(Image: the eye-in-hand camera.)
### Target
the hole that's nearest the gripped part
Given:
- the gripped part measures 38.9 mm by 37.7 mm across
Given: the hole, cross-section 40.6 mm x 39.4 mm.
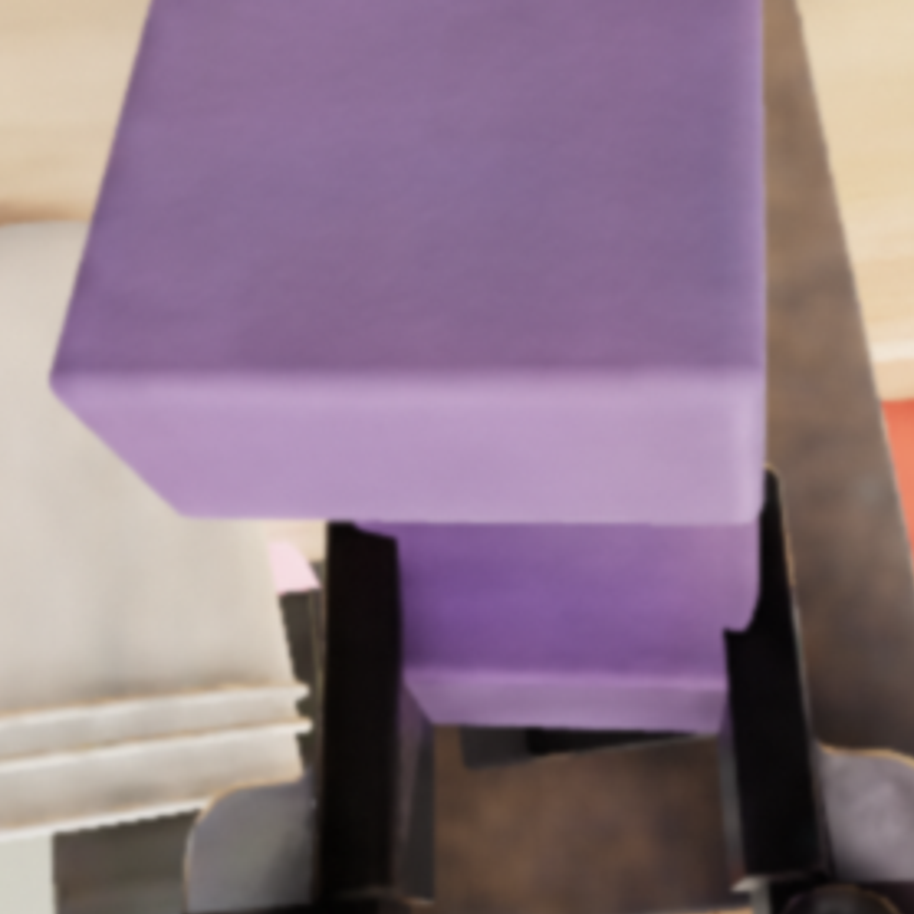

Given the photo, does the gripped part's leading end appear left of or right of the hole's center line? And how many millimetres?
2.6 mm right
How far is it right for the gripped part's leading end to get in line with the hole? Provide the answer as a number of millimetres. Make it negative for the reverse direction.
-2.6
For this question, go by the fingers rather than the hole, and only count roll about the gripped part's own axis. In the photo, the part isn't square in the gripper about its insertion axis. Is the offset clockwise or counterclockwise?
Clockwise
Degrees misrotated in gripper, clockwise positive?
+6°
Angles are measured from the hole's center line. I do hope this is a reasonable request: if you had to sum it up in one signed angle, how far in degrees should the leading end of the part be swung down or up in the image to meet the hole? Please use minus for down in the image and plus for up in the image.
+15°
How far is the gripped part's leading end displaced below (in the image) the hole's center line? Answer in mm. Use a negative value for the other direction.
-1.8
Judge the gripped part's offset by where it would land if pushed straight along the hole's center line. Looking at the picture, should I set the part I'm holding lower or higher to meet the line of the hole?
lower
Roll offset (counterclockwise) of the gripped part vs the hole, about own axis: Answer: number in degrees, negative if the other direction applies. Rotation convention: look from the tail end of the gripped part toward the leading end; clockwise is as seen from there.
-9
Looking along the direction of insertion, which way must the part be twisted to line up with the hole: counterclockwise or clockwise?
counterclockwise
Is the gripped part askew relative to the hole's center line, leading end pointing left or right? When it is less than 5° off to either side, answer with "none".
Left
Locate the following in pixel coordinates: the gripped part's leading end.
(581, 549)
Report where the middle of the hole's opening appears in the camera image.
(596, 575)
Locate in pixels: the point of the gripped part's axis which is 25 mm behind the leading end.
(549, 452)
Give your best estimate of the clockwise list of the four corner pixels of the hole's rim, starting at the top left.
(424, 442), (728, 379), (790, 726), (463, 772)
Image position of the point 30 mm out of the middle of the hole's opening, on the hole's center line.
(517, 556)
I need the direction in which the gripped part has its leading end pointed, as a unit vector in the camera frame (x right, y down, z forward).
[0.13, 0.45, 0.88]
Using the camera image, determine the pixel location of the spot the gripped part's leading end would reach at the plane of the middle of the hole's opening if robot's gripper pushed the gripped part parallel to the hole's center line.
(617, 560)
